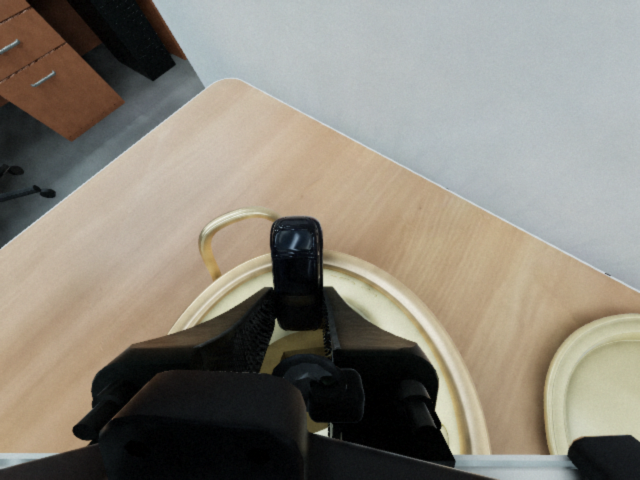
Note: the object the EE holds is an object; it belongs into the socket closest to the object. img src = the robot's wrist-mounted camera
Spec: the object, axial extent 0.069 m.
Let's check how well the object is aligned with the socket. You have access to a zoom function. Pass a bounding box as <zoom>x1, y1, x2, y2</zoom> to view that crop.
<zoom>180, 180, 450, 450</zoom>
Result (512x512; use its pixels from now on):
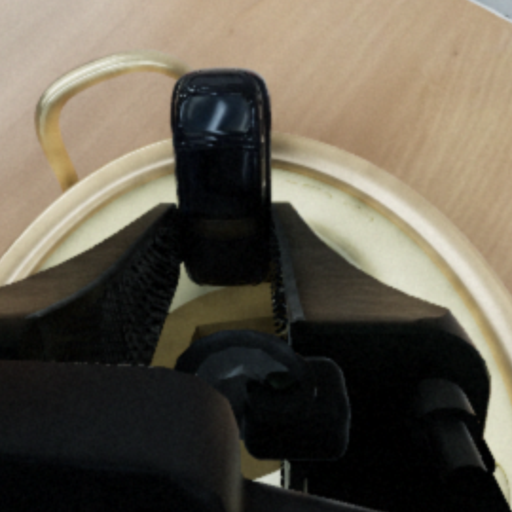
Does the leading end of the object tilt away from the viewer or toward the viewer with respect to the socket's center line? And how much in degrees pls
Away, 11 deg
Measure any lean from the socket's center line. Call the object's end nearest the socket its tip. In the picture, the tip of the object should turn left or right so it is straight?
right
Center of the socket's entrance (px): [235, 334]
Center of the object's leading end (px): [229, 282]
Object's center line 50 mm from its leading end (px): [223, 132]
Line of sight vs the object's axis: 52 deg
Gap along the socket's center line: 17.8 mm
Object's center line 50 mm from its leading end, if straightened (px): [205, 128]
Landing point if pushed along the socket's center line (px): [237, 334]
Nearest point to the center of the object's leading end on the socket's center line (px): [227, 282]
